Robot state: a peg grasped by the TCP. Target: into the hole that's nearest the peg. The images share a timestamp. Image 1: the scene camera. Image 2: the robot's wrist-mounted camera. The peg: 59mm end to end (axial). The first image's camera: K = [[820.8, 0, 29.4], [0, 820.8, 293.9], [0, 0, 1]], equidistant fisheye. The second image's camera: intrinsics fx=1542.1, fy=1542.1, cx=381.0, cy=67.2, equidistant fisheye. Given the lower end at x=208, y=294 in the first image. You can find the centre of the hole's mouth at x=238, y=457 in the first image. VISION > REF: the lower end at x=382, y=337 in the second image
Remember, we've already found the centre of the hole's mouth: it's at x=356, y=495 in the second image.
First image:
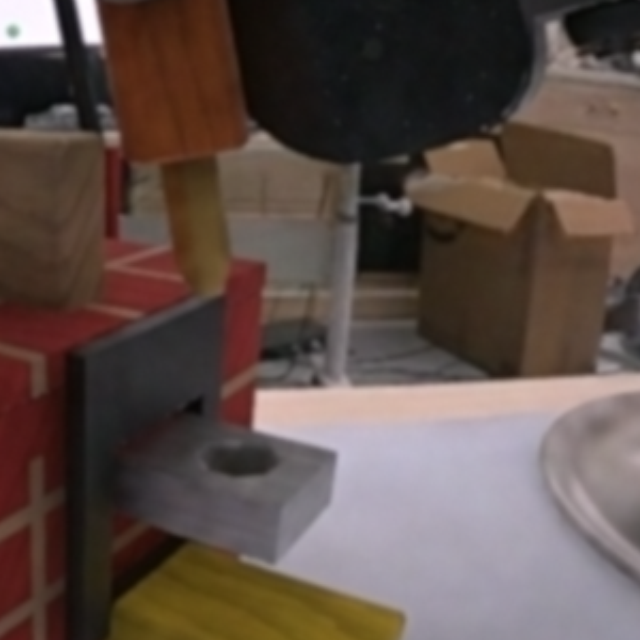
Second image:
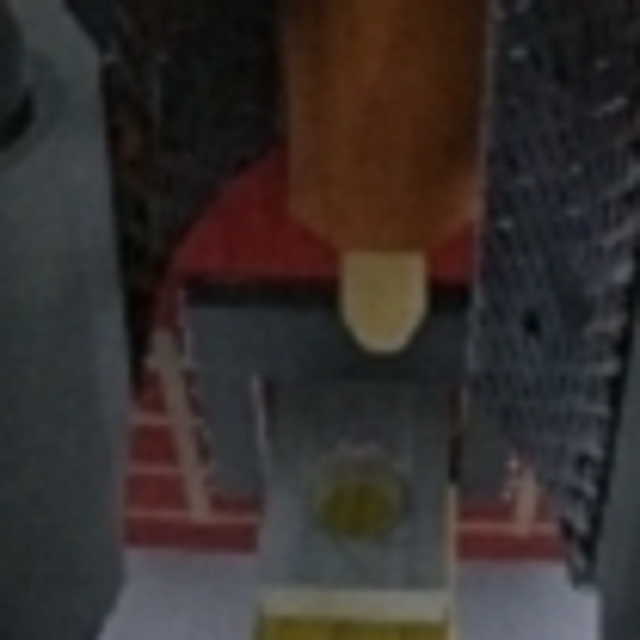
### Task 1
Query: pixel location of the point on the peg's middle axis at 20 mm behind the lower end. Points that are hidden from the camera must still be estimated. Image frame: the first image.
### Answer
x=179, y=112

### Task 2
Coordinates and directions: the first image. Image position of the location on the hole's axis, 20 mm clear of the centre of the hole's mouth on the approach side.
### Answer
x=250, y=282

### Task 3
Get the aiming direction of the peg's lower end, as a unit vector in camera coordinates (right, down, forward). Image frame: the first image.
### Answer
[0.17, 0.98, 0.14]

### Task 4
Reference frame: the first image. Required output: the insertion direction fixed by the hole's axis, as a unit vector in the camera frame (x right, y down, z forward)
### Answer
[0.02, 0.97, 0.26]

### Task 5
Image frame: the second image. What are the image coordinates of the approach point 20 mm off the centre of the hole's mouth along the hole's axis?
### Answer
x=355, y=386

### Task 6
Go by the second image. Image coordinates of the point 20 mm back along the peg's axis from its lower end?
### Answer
x=385, y=147

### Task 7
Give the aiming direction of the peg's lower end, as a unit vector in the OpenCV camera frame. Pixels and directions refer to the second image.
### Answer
[-0.01, 0.78, 0.62]

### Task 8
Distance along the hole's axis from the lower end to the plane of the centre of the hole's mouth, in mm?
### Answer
17.3 mm

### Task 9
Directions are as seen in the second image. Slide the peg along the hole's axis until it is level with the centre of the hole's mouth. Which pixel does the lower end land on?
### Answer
x=379, y=435

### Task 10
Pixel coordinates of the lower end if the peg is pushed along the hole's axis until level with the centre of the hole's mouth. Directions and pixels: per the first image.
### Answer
x=200, y=439

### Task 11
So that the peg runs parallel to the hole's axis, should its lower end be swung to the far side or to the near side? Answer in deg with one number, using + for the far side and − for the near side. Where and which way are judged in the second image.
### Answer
11

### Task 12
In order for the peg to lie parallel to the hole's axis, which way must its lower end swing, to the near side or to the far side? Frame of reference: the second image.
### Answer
far side

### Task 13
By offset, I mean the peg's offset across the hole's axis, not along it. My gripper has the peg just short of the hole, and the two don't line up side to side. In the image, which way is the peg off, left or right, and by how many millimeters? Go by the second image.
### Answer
Right, 2.0 mm

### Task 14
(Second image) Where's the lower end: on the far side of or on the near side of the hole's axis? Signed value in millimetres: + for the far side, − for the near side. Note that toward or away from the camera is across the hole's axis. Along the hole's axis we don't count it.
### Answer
5.8

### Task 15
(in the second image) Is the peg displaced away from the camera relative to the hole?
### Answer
Yes

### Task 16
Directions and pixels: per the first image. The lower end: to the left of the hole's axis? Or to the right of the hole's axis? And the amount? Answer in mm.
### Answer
4.5 mm left

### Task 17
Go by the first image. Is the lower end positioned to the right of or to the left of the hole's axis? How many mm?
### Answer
4.5 mm left
